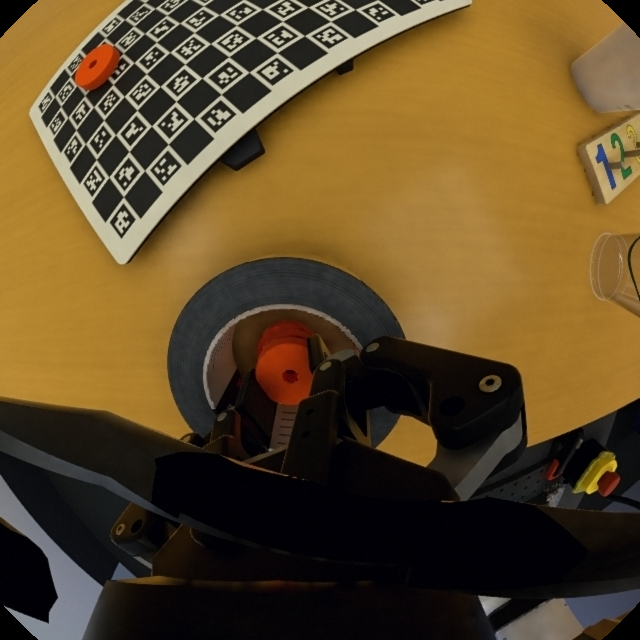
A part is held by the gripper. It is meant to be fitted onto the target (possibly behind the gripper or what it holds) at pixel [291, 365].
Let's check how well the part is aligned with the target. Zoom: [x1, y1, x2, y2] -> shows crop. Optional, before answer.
[250, 310, 360, 420]
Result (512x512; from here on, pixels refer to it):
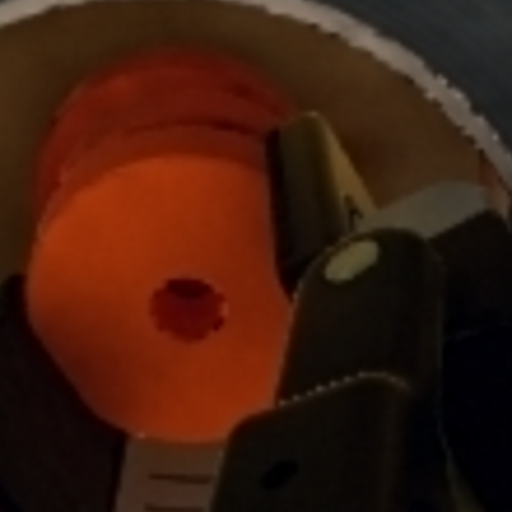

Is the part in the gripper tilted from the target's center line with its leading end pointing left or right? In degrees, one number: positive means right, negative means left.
-3
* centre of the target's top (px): [190, 259]
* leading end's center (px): [189, 268]
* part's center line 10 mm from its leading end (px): [188, 309]
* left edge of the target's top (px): [39, 234]
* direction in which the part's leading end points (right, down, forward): [-0.08, -0.30, 0.95]
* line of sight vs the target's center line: 25°
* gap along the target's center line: 2.6 mm
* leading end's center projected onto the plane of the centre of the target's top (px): [190, 259]
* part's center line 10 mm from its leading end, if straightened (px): [183, 306]
